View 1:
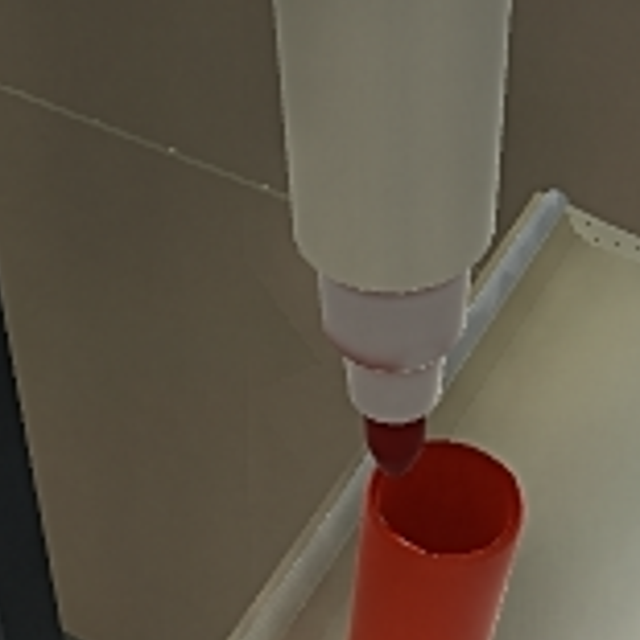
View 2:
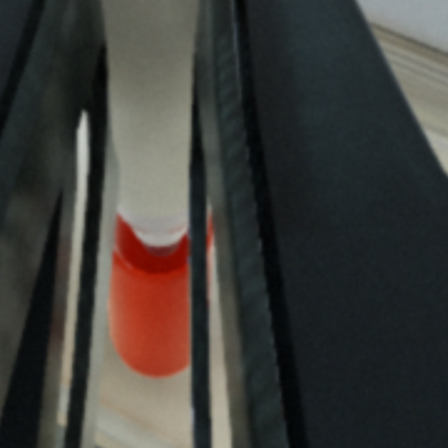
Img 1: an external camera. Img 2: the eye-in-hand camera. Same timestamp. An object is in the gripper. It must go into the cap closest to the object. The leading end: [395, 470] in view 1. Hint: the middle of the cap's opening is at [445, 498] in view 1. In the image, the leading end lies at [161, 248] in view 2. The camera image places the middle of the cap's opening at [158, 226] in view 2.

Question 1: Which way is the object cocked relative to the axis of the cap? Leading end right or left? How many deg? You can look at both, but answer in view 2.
0°
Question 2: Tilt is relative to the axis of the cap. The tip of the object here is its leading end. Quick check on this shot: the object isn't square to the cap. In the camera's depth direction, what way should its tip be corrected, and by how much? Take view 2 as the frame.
Toward the camera, 4°
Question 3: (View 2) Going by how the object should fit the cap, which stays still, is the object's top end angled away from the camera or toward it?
The top end is angled 4 degrees toward the camera.
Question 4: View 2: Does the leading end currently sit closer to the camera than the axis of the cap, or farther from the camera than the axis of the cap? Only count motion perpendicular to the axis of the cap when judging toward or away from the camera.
Closer
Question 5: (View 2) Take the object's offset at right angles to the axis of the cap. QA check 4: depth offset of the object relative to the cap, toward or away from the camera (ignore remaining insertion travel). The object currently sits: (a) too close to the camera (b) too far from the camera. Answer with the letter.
a
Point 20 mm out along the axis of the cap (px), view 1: [480, 273]
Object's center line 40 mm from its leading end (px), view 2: [151, 36]
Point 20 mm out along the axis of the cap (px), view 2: [155, 117]
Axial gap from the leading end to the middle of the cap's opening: 3 mm
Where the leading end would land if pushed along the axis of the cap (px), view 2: [162, 263]
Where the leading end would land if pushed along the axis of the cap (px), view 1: [392, 499]
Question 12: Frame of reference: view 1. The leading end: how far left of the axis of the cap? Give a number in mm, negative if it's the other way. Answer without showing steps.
3
